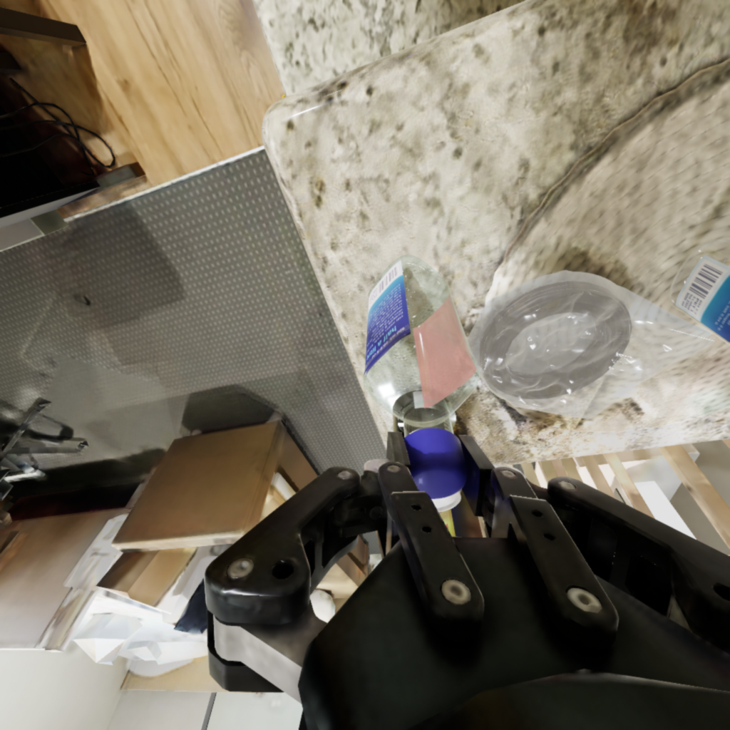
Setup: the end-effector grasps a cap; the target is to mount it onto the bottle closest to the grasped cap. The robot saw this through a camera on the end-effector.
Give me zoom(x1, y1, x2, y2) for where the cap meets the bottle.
zoom(360, 410, 460, 510)
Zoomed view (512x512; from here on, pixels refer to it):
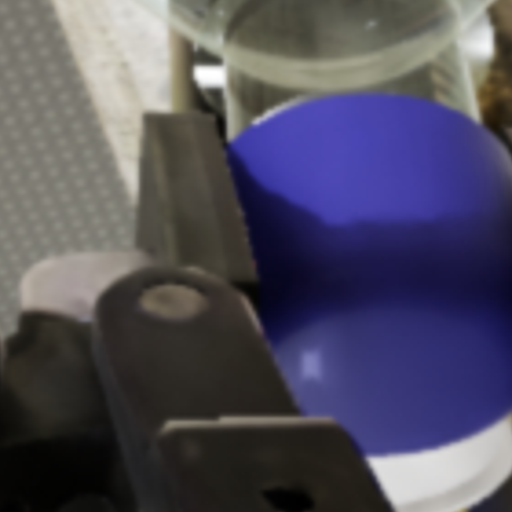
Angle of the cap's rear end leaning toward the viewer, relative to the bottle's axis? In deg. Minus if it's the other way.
4
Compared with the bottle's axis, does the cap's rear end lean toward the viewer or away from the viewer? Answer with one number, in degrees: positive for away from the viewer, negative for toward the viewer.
-4
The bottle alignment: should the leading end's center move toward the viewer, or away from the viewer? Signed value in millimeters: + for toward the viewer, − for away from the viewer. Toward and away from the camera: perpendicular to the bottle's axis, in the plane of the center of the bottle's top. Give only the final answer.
0.4
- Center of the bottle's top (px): (358, 165)
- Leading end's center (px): (356, 199)
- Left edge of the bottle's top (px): (230, 178)
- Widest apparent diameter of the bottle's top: 259 px
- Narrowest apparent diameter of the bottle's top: 155 px
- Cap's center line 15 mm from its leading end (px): (378, 331)
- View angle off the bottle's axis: 54°
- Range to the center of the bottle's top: 17.2 cm
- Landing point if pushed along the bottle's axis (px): (352, 168)
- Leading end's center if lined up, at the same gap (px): (362, 196)
